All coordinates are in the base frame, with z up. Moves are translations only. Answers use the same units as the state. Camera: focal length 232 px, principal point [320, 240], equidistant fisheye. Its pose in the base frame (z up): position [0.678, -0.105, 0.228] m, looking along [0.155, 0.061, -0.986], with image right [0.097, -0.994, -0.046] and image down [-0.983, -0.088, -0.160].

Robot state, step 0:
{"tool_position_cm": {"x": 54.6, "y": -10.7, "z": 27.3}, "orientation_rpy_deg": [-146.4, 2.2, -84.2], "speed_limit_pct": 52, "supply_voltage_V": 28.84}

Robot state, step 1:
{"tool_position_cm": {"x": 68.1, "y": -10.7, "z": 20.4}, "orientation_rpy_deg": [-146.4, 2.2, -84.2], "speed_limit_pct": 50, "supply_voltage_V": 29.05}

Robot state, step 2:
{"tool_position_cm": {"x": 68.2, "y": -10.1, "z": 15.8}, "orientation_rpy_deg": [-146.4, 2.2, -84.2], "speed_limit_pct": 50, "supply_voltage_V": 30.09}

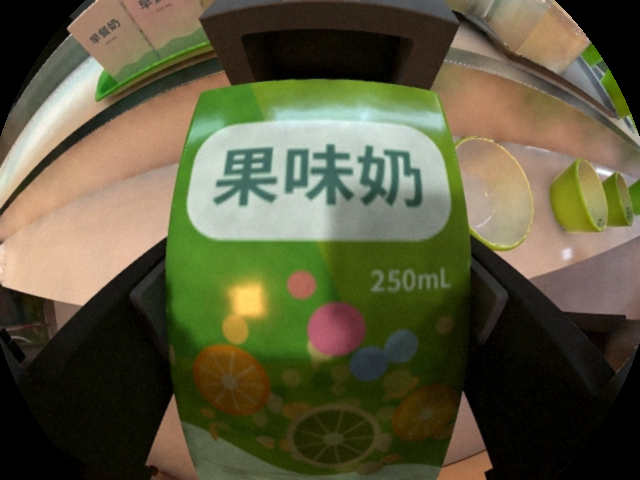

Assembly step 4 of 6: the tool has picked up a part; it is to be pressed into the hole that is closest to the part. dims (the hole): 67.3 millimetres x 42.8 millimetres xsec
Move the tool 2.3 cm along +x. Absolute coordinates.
{"x": 70.5, "y": -10.1, "z": 15.8}

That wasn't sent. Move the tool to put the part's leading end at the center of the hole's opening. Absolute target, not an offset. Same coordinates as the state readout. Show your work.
Now at {"x": 68.2, "y": -10.1, "z": 15.8}
Move by {"x": 3.6, "y": 0.1, "z": -0.6}
x: 68.2 + 3.6 = 71.8
y: -10.1 + 0.1 = -10.0
z: 15.8 - 0.6 = 15.2
Answer: {"x": 71.8, "y": -10.0, "z": 15.2}
